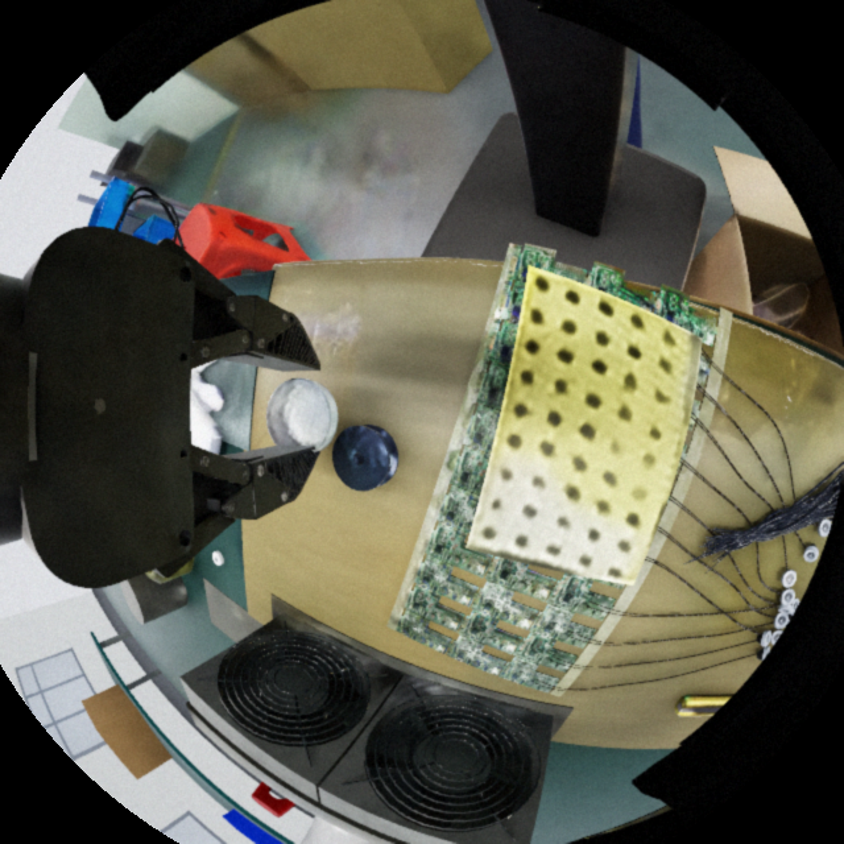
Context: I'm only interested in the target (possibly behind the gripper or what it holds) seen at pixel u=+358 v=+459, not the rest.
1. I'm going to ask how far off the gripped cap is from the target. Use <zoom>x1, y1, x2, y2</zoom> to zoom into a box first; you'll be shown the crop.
<zoom>200, 300, 460, 560</zoom>
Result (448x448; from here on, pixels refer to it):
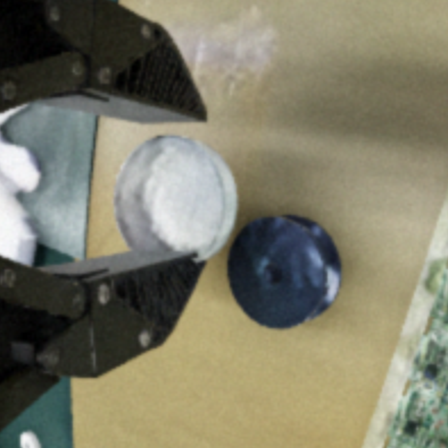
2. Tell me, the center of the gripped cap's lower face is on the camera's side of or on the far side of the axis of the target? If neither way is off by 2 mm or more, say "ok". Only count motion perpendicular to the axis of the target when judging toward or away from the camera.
far side
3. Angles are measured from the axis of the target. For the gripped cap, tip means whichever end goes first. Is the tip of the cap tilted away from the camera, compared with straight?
Yes
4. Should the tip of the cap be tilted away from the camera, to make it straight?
No
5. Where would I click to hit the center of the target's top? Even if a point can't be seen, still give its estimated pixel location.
(273, 273)
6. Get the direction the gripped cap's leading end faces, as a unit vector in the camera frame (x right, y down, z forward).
[0.20, -0.05, 0.98]
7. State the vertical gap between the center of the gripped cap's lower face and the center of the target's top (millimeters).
16.7
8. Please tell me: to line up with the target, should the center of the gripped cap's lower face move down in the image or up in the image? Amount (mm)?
29.8 mm down
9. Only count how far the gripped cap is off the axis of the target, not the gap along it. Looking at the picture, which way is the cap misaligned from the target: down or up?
Up
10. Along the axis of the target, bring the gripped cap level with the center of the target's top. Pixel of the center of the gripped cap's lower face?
(208, 200)
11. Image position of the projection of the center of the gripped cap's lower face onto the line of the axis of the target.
(246, 280)
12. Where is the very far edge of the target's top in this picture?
(227, 278)
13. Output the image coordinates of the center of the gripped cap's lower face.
(178, 202)
